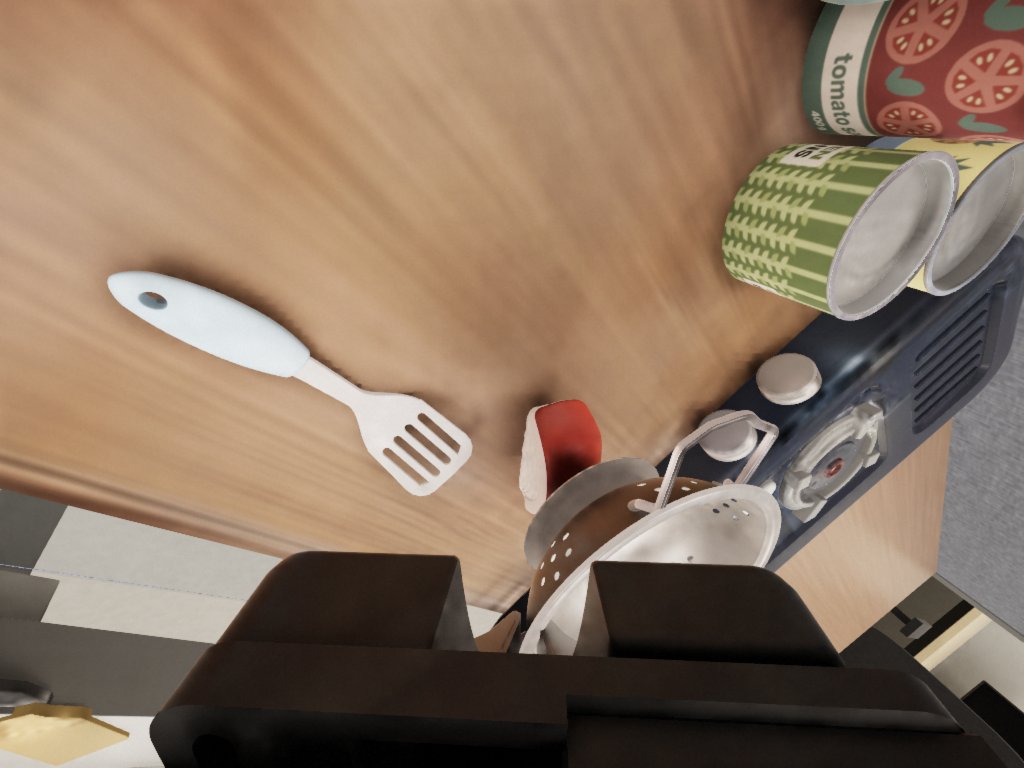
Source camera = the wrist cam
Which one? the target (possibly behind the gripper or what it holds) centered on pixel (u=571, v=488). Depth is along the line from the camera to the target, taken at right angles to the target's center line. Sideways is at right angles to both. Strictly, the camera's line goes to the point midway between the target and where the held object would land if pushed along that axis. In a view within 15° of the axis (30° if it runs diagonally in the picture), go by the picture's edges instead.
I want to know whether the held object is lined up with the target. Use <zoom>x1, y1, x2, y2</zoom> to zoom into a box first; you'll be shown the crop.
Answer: <zoom>490, 410, 690, 610</zoom>
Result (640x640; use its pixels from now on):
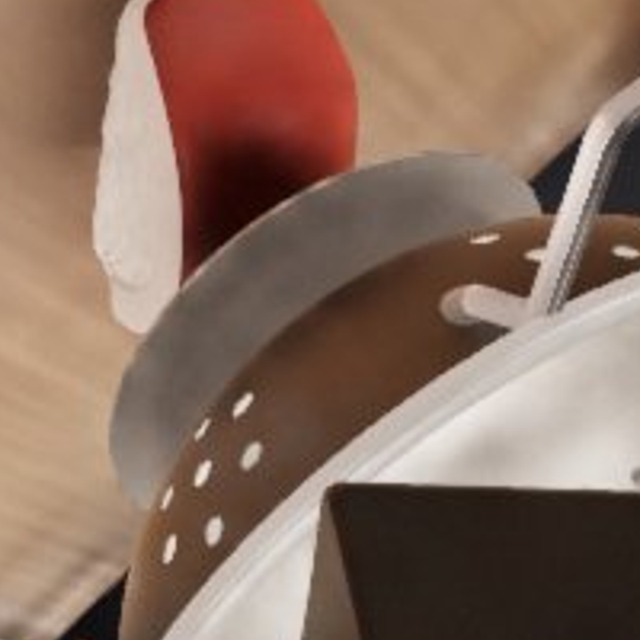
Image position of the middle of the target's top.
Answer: (261, 252)
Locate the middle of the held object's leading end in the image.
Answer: (334, 346)
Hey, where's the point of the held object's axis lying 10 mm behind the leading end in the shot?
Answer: (381, 410)
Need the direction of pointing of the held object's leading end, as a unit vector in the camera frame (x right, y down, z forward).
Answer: [-0.39, -0.50, 0.77]
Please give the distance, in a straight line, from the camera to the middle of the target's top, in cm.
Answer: 19.2 cm
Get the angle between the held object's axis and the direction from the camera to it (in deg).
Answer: 59
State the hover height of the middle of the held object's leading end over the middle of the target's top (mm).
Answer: 19.8
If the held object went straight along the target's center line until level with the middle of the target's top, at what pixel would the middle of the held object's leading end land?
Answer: (252, 235)
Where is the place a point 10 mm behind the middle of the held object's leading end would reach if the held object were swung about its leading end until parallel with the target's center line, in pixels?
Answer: (381, 410)
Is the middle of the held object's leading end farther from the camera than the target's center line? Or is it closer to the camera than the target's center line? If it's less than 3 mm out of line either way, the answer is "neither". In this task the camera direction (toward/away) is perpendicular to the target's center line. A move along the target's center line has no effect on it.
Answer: closer
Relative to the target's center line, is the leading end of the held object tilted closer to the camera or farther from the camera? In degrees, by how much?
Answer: 0 degrees
